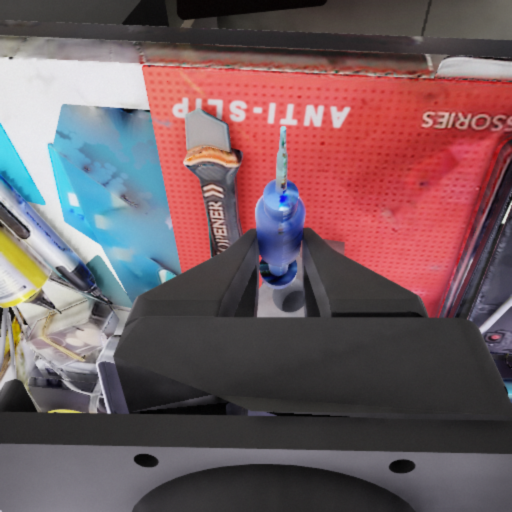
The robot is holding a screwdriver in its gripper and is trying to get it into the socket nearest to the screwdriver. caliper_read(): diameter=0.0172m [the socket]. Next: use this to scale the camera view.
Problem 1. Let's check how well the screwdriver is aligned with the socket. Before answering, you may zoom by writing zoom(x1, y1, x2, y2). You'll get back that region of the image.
zoom(170, 210, 320, 360)
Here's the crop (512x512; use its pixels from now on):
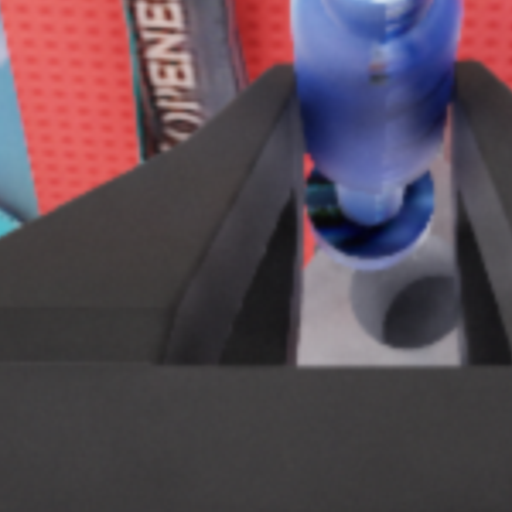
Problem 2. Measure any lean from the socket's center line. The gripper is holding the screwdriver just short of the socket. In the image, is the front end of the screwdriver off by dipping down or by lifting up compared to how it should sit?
up
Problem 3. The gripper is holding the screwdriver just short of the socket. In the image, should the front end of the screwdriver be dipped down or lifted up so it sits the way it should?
down
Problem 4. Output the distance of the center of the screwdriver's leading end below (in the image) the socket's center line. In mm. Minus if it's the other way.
-6
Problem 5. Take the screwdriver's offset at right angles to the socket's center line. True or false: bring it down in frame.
True
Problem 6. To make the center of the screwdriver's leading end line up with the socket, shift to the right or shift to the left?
right
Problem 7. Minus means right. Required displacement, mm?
-2 mm
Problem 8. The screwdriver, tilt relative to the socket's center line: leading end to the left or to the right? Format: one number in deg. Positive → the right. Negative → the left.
-13
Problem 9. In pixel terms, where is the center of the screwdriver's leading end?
[369, 211]
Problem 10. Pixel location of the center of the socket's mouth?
[409, 289]
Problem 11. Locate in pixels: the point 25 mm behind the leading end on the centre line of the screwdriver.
[371, 154]
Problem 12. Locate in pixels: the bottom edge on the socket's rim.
[411, 349]
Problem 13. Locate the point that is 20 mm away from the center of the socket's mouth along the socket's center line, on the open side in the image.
[380, 248]
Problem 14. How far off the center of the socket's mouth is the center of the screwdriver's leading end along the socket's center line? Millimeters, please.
19 mm
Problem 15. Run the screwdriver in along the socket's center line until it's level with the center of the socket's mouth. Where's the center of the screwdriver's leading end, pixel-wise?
[396, 251]
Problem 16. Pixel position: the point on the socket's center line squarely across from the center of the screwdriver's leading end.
[382, 251]
